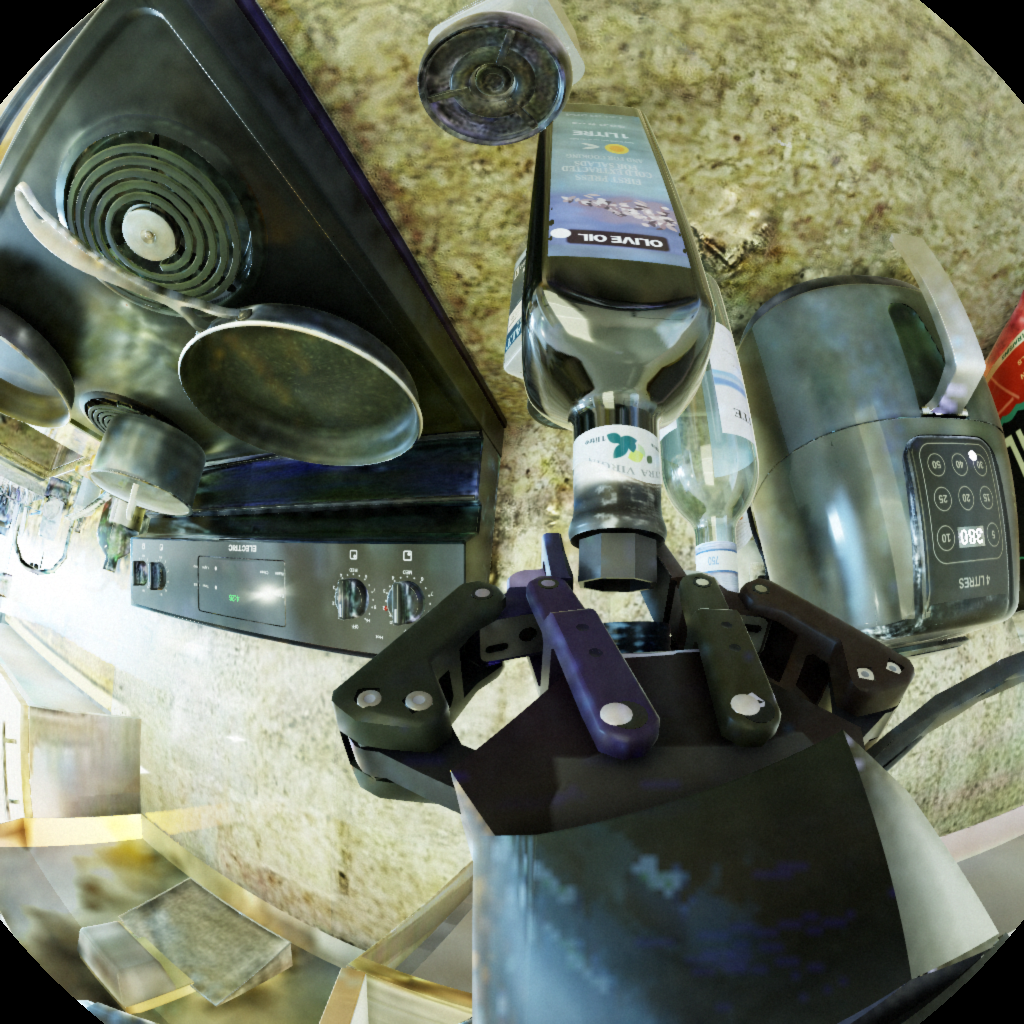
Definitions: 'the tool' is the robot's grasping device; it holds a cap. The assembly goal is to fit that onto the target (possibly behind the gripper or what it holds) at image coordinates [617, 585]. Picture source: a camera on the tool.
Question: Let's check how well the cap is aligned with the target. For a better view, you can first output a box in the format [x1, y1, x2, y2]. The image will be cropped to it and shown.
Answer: [540, 540, 730, 730]
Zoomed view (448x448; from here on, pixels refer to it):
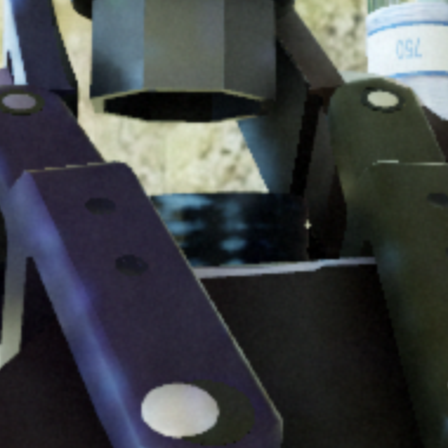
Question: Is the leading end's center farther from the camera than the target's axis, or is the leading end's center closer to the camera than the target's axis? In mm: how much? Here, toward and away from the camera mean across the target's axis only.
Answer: 5.3 mm closer
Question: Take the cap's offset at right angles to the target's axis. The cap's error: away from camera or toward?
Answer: Toward the camera.
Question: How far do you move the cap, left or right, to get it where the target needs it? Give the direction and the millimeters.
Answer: 0.7 mm left
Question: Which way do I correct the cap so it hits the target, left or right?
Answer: left
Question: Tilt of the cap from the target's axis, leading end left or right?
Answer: Left
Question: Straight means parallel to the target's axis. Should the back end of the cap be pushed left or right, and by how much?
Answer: Left, 3°
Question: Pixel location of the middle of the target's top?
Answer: (181, 107)
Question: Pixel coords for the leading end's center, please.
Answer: (184, 207)
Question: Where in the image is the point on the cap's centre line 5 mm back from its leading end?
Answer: (185, 245)
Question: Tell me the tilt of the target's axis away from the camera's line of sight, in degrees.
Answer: 79
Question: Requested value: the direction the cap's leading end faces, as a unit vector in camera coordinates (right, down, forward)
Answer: [0.02, -0.93, 0.36]
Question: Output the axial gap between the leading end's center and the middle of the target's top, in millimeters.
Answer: 14.5
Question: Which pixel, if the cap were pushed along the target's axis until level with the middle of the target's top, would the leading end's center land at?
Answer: (187, 100)
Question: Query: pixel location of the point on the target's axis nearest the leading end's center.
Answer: (178, 211)
